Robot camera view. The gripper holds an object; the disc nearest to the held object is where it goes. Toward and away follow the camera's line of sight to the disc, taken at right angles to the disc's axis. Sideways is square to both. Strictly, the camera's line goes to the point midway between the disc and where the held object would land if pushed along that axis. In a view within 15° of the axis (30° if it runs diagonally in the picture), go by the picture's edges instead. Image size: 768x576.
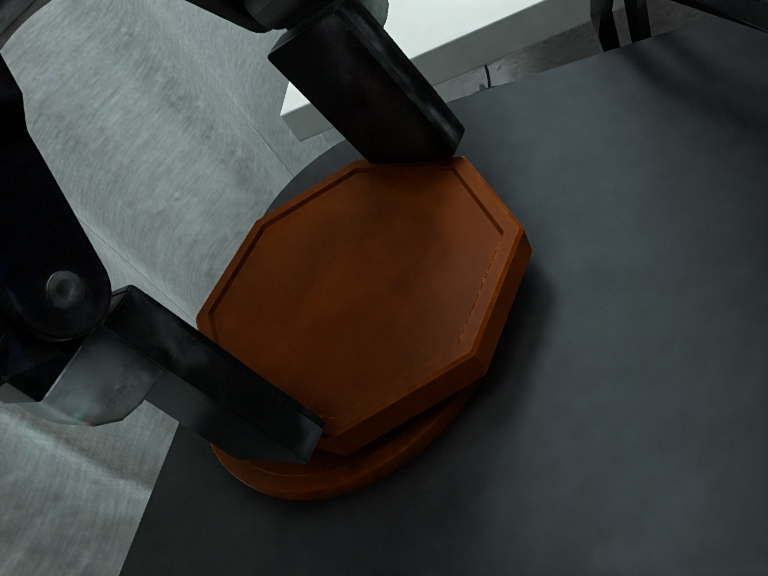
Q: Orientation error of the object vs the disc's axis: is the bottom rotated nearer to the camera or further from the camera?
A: Further

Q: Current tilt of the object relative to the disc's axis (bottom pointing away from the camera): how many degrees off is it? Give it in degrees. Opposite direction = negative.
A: 4

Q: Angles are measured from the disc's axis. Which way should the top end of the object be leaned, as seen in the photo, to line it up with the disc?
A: Left

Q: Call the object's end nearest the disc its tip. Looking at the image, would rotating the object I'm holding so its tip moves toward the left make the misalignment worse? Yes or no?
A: Yes

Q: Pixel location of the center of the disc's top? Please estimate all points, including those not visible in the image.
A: [338, 337]

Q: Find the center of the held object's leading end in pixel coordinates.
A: [361, 297]

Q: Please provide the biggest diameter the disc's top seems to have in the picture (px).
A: 337 px

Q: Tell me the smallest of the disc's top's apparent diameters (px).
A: 218 px

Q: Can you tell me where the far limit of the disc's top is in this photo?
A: [281, 265]

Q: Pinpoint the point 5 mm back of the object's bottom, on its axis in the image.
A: [350, 281]

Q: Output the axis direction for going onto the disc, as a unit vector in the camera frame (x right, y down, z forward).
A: [0.46, 0.61, 0.64]

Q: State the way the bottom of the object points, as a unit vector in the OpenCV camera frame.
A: [0.40, 0.60, 0.69]

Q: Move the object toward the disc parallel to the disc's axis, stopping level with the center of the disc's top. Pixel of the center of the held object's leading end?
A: [374, 314]

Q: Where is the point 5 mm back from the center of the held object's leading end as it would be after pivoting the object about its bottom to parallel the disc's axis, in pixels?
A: [348, 281]
